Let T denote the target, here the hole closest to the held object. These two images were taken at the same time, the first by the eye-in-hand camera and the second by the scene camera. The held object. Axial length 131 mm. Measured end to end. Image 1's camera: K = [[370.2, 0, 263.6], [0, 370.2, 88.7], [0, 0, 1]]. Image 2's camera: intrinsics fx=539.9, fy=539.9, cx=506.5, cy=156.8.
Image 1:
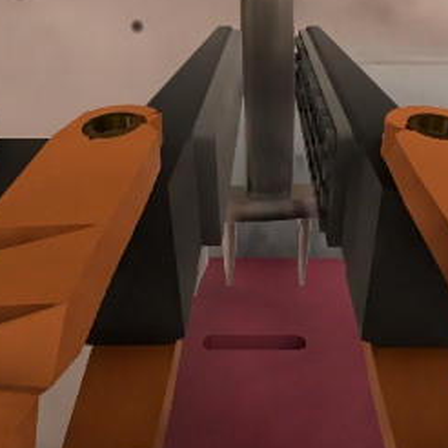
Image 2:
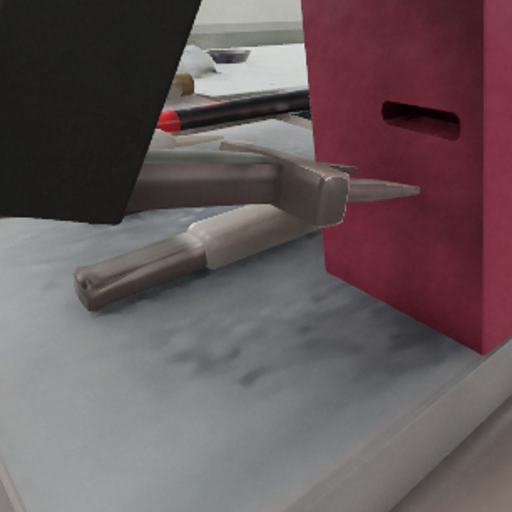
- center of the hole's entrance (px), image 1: (254, 342)
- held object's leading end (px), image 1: (265, 284)
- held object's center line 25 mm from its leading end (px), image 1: (265, 216)
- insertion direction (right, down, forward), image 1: [0.00, 1.00, -0.07]
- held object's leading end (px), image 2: (385, 179)
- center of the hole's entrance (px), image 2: (418, 118)
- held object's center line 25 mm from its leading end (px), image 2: (302, 180)
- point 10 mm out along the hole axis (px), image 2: (389, 125)
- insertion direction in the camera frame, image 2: [0.61, -0.23, 0.76]
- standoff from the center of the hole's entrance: 9.6 mm
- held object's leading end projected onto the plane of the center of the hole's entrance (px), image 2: (412, 170)
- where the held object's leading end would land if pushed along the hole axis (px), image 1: (265, 314)

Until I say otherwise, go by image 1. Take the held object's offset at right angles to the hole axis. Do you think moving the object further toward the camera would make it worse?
No

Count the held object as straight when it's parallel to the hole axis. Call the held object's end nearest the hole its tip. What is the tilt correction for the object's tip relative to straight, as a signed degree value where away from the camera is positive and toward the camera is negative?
-15°

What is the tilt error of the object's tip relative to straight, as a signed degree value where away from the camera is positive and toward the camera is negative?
+15°

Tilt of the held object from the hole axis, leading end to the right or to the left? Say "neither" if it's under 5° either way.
neither

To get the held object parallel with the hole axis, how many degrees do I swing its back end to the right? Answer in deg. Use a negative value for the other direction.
1

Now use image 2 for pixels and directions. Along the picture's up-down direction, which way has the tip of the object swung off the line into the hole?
Downward

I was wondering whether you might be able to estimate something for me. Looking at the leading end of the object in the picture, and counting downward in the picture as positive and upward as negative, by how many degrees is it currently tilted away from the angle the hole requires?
+14°
